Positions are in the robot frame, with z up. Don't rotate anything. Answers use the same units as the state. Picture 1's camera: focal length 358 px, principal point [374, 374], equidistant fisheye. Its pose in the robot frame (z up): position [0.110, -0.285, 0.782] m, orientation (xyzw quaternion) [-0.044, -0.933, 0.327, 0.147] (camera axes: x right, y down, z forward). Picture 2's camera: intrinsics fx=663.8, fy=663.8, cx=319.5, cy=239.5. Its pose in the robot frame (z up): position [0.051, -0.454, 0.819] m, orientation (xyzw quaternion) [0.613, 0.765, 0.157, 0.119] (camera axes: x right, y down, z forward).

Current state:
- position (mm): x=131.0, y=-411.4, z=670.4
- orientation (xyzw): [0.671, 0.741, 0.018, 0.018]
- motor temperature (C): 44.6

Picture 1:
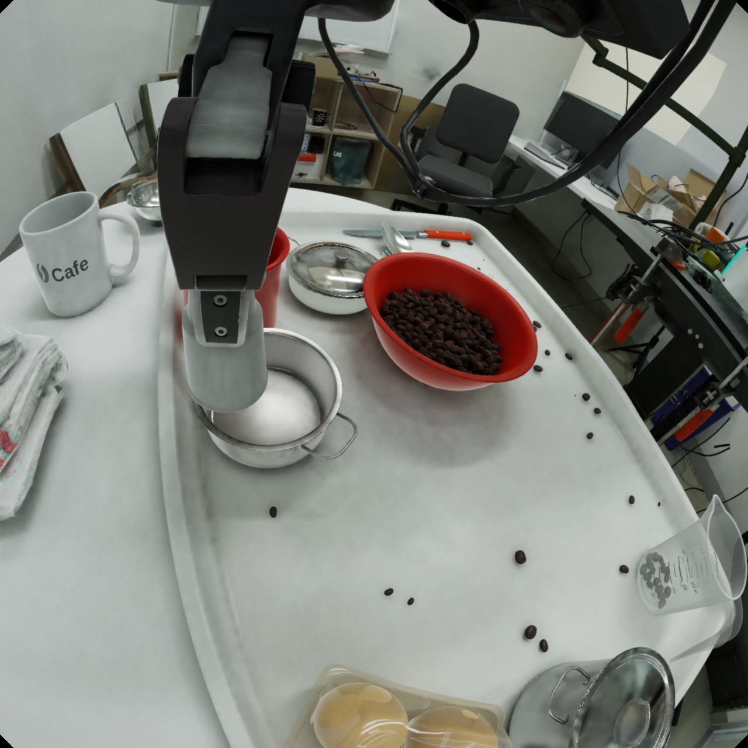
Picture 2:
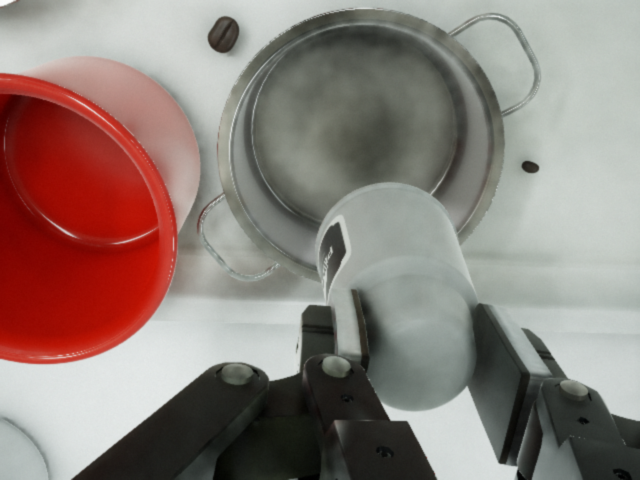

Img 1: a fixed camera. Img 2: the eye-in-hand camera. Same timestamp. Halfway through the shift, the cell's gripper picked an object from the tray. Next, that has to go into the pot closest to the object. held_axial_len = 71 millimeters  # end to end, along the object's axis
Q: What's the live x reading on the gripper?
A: 131.0
